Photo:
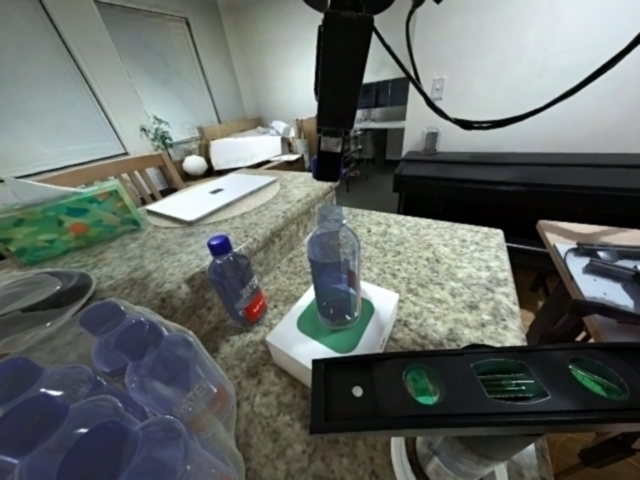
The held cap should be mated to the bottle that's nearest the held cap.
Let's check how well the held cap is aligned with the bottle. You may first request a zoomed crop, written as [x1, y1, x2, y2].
[280, 130, 380, 230]
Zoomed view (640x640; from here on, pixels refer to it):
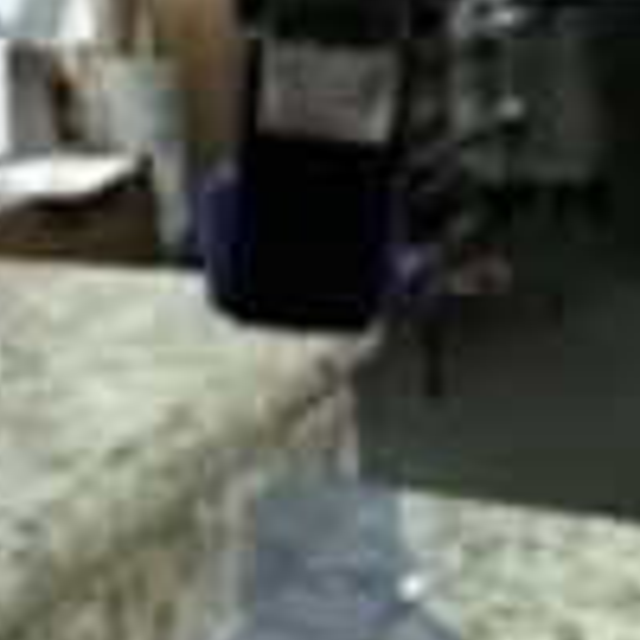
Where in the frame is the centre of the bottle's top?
(321, 505)
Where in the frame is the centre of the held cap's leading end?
(305, 297)
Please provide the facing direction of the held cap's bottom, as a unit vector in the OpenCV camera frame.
[0.07, 0.87, 0.49]
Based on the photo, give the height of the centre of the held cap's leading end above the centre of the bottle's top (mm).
30.5
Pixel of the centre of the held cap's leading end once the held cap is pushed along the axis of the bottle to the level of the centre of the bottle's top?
(319, 474)
